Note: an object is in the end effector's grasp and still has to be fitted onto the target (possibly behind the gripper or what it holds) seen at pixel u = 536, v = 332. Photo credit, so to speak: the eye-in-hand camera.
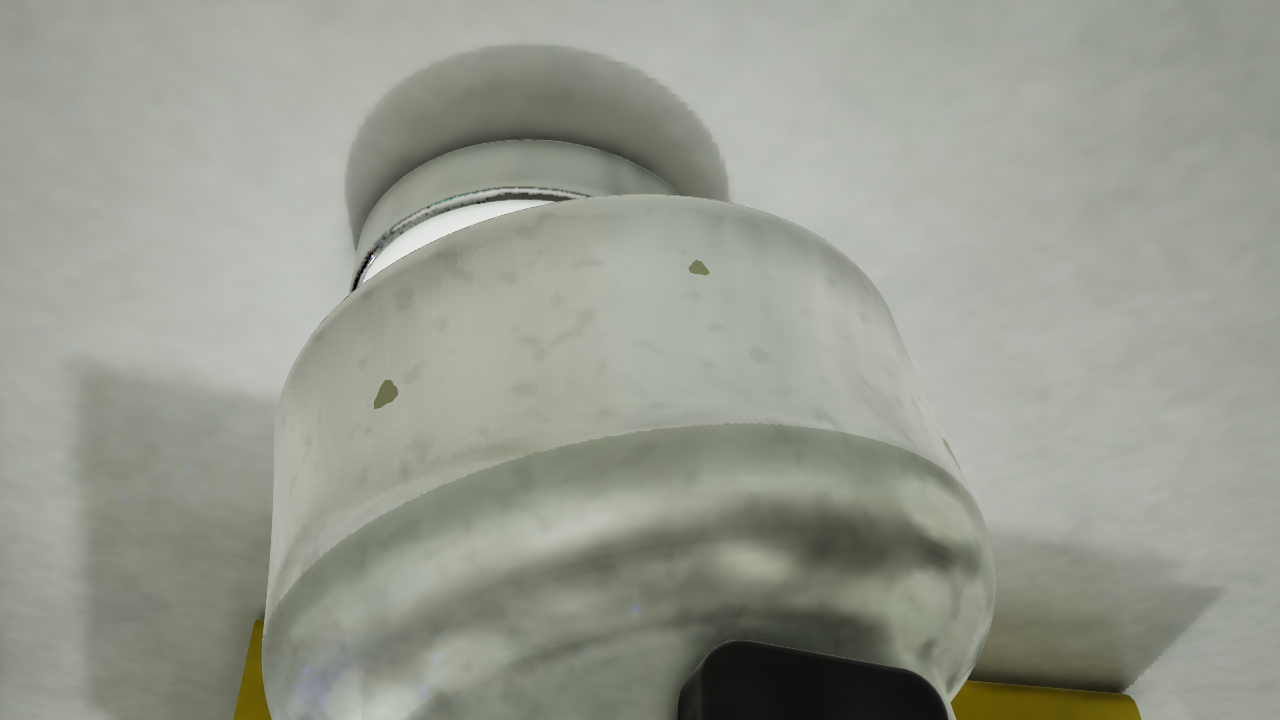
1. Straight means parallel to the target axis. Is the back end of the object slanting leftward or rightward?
It slants rightward.
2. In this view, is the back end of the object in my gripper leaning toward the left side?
No
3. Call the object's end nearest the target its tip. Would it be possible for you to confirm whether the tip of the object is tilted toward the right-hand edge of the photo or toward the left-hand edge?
It is tilted toward the left-hand edge.
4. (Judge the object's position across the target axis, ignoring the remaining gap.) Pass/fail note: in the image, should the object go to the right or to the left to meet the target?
To the left
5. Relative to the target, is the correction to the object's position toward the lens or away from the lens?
Away from the lens
